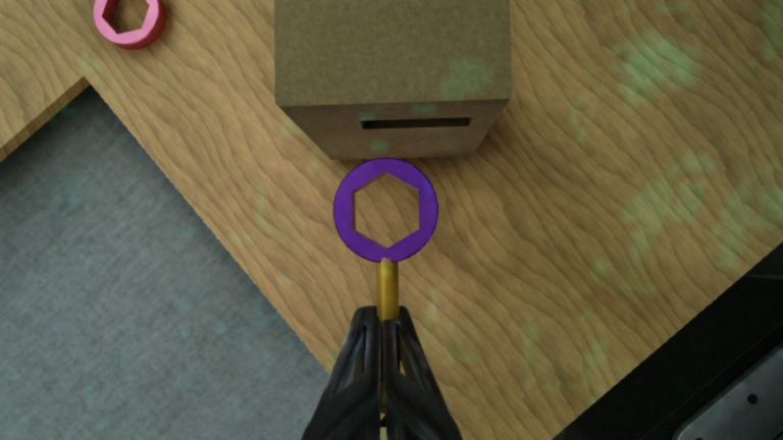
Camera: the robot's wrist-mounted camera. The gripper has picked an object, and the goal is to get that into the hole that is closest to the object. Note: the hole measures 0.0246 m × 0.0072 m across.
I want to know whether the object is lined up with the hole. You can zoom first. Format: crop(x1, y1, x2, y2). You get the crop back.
crop(220, 60, 540, 380)
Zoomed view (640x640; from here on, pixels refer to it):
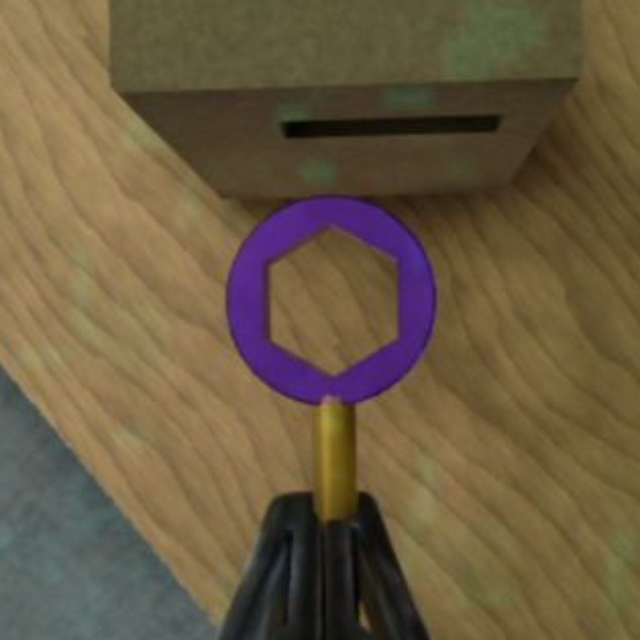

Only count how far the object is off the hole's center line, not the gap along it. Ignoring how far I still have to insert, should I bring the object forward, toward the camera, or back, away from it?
I should bring it back.

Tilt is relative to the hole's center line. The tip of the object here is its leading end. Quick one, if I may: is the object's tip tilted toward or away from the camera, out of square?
Toward

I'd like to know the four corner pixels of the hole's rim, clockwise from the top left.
(277, 121), (505, 114), (496, 131), (284, 138)

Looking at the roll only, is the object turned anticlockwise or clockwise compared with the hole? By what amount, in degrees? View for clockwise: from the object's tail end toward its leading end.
anticlockwise, 3°

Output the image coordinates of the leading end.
(330, 197)

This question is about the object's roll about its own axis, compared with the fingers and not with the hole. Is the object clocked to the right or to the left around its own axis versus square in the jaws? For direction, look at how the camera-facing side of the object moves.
left

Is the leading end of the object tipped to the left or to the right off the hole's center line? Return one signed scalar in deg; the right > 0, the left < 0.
0

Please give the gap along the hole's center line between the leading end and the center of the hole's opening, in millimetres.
8.8 mm

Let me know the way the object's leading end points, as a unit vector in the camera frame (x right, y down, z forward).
[-0.01, -1.00, 0.02]

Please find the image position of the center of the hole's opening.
(390, 126)

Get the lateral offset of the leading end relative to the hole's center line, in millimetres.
8.4 mm
